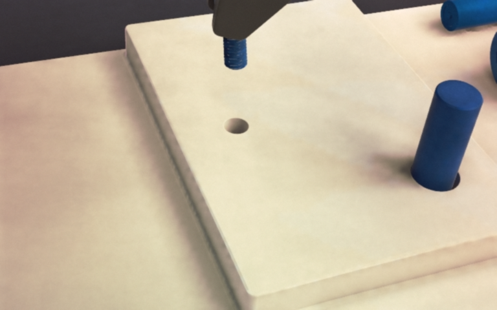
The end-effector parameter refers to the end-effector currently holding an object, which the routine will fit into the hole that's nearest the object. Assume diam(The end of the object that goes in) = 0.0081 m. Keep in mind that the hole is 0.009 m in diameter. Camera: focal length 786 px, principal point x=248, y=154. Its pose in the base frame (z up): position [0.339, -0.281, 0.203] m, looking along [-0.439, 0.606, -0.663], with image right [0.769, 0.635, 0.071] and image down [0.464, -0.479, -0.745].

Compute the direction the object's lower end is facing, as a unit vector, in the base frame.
[0.05, 0.09, -1.00]

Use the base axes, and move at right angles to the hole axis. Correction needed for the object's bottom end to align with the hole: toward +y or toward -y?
+y

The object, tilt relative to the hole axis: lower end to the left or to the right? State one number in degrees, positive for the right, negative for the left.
5

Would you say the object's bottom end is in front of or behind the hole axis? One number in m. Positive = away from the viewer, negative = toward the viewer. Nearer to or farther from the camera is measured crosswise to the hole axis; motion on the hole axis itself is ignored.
-0.0003

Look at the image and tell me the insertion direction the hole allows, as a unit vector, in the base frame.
[0.00, 0.00, -1.00]
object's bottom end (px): x=235, y=63
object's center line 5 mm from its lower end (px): x=235, y=51
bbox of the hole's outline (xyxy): [223, 117, 248, 133]
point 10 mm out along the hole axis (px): x=237, y=104
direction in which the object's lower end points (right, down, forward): [0.02, 0.72, 0.69]

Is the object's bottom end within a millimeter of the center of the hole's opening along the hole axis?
no
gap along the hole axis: 0.0276 m
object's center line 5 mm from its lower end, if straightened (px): x=236, y=51
